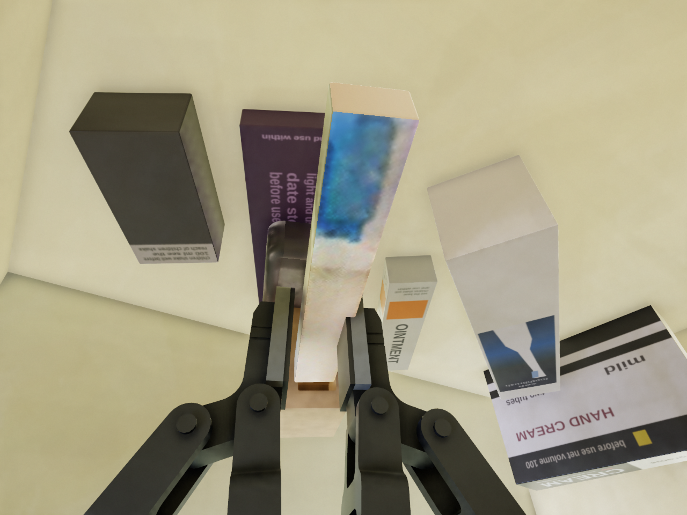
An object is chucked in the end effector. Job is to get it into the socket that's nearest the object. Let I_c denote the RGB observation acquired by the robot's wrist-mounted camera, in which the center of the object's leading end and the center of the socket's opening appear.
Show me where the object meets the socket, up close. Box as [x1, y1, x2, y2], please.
[230, 290, 360, 420]
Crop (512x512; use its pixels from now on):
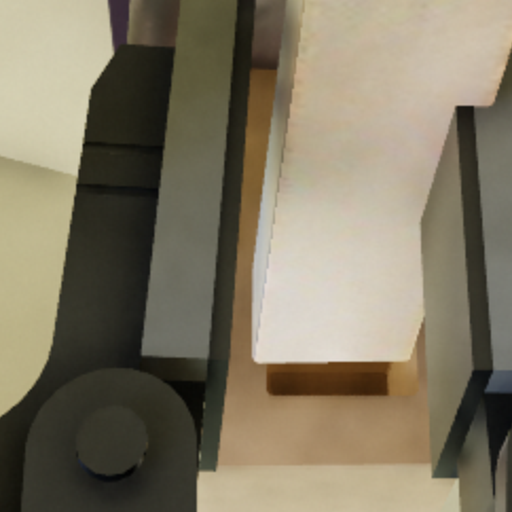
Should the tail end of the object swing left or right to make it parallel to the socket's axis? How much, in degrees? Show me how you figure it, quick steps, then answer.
Leading end at (330, 314)
50 mm back along its center line: (383, 83)
If it were straight, that would be at (390, 87)
The difference has a component of 7.7 px left
At about 10.86 px/mm, that's 7.7 / 10.86 = 0.7 mm
Its tail end leans asin(0.7 / 50) = 1° that way, so its leading end points right
So: 1° right
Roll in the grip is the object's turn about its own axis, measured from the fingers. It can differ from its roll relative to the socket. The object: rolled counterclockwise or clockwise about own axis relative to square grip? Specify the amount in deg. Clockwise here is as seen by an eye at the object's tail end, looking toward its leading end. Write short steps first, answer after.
Across its leading end, its midline runs from (252, 315) to (407, 313)
Square in the fingers, that would run from (252, 311) to (407, 317)
So it's rolled about 3° counterclockwise
So: 3° counterclockwise
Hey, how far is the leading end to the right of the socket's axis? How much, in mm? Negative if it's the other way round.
-2.4
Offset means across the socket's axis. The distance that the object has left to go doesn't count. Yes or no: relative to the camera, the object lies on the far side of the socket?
No
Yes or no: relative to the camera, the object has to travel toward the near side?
No
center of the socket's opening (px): (342, 345)
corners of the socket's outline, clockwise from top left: (267, 296), (413, 297), (419, 395), (266, 395)
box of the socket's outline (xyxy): [266, 296, 419, 395]
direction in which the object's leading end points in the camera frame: [-0.15, 0.64, 0.76]
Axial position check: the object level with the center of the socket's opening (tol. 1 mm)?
no
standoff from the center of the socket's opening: 16.5 mm
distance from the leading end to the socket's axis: 4.6 mm
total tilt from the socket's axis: 1°
